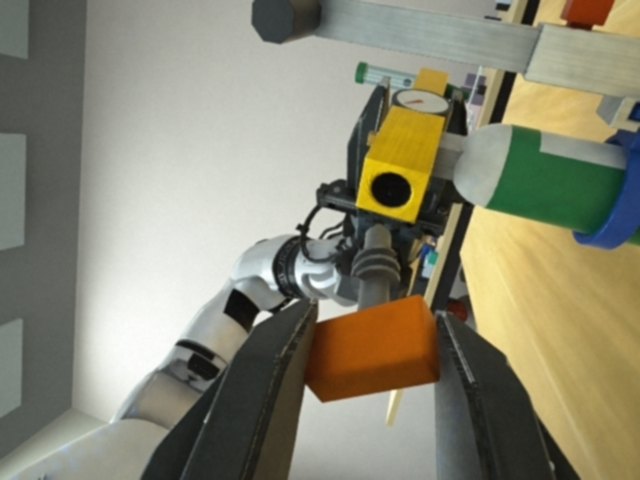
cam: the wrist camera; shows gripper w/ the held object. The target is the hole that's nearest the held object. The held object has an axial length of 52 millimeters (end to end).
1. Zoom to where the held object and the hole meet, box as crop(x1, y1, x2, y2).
crop(250, 120, 460, 330)
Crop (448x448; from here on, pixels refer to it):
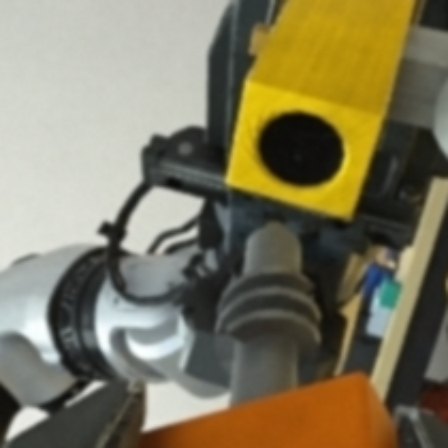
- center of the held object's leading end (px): (274, 229)
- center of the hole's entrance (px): (299, 152)
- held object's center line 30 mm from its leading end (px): (263, 385)
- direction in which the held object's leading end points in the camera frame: [0.16, -0.59, 0.79]
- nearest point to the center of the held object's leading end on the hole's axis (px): (277, 214)
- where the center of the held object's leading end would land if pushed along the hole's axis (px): (297, 165)
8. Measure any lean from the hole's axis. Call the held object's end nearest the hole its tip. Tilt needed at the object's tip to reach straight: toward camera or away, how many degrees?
Toward, 6°
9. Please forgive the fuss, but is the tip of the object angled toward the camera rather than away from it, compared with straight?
No
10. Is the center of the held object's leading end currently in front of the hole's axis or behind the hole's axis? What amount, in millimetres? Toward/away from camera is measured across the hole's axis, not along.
behind, 2 mm
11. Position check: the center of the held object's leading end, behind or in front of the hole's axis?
behind
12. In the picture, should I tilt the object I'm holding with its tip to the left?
No
